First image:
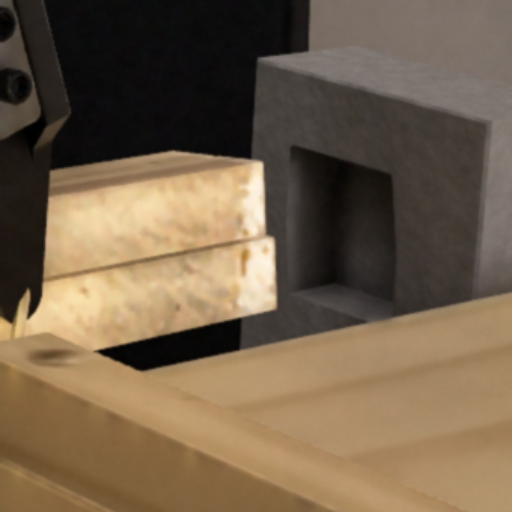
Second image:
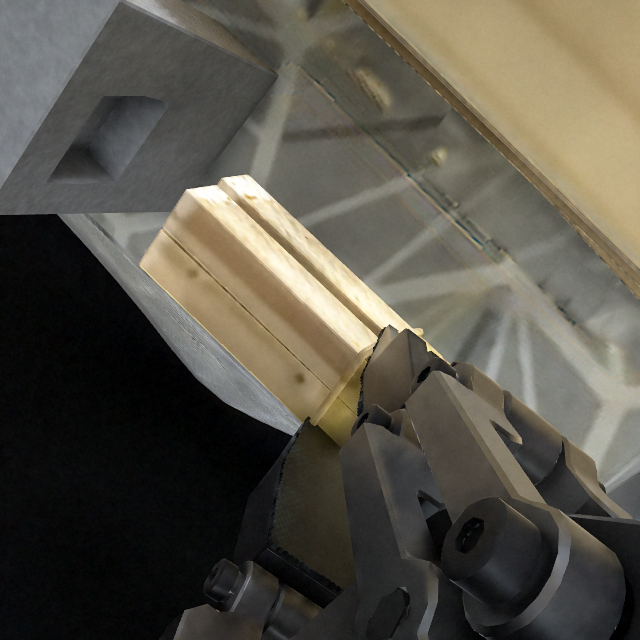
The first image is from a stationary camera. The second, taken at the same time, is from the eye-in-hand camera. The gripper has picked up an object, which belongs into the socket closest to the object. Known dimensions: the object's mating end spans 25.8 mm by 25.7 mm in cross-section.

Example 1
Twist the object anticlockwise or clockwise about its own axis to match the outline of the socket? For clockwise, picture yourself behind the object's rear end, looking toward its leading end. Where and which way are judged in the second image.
clockwise
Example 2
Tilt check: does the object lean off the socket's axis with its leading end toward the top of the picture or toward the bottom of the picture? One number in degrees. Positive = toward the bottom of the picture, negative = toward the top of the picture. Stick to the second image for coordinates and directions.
0
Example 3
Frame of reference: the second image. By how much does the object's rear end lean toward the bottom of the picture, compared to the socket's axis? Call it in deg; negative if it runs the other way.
0
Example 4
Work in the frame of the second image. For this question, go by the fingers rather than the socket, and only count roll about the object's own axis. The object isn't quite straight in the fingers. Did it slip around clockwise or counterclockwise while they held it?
It slipped around counterclockwise, 7 degrees.
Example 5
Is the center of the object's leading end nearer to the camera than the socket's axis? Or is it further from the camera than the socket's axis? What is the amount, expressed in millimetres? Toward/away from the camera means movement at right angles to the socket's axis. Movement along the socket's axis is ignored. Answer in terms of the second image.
nearer, 7.4 mm
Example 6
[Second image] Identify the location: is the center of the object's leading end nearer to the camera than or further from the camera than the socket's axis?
nearer
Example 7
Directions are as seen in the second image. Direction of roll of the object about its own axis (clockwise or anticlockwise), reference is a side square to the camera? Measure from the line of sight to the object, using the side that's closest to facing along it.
anticlockwise
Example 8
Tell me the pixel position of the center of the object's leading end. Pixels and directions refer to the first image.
(226, 228)
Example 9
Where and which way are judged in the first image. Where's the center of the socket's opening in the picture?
(340, 235)
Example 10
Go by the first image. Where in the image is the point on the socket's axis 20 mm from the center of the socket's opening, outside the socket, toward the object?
(263, 251)
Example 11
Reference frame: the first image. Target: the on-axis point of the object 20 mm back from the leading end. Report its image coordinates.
(140, 244)
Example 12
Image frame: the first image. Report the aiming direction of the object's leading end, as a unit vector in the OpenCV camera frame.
[0.65, -0.15, 0.74]
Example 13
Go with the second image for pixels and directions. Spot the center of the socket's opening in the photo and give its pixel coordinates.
(111, 140)
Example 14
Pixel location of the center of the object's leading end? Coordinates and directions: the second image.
(192, 216)
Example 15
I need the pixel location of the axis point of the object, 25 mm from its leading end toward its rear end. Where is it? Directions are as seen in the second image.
(266, 286)
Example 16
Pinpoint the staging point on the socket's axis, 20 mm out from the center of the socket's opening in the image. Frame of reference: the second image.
(165, 192)
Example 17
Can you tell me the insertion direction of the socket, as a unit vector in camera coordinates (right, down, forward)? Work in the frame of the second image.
[-0.72, -0.69, 0.11]
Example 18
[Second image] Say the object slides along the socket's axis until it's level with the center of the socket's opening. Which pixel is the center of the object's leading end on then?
(101, 129)
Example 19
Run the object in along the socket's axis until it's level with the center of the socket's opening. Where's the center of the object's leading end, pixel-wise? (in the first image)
(353, 203)
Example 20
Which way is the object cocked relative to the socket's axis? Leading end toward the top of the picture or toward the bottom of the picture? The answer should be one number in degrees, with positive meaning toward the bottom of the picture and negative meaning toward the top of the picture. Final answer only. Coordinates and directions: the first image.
0
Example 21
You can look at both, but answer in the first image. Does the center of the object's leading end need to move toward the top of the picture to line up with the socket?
no
